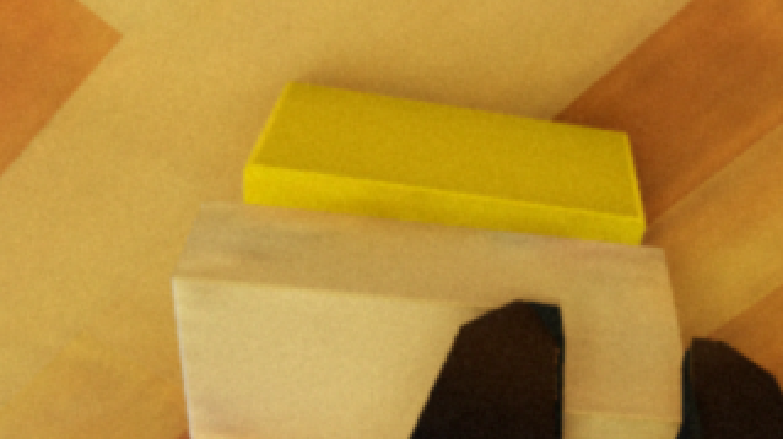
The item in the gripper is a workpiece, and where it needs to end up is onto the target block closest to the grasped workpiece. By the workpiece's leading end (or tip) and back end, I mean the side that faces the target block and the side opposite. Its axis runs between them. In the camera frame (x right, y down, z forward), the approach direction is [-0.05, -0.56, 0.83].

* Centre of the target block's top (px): [440, 272]
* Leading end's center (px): [433, 305]
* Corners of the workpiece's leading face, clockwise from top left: [203, 196], [664, 246], [618, 392], [218, 360]
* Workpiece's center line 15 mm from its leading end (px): [425, 390]
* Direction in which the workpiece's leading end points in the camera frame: [-0.05, -0.63, 0.78]
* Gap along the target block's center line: 18.4 mm
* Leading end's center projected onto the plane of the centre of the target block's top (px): [443, 228]

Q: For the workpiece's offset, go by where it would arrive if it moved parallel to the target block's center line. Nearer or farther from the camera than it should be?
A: nearer

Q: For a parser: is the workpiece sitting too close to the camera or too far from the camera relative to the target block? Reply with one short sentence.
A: It is too close to the camera.

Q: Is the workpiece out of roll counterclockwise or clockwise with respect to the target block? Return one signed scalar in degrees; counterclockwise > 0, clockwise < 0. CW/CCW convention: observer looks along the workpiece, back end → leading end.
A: 1

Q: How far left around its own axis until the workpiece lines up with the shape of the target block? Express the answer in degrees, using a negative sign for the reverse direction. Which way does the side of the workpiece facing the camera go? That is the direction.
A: -1

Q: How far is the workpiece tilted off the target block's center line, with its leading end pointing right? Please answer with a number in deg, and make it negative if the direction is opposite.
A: -1

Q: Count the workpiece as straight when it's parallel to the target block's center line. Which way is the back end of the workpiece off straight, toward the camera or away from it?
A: Away from the camera, by 5°.

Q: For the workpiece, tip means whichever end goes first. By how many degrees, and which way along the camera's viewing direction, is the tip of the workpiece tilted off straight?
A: 5° toward the camera
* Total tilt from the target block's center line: 5°
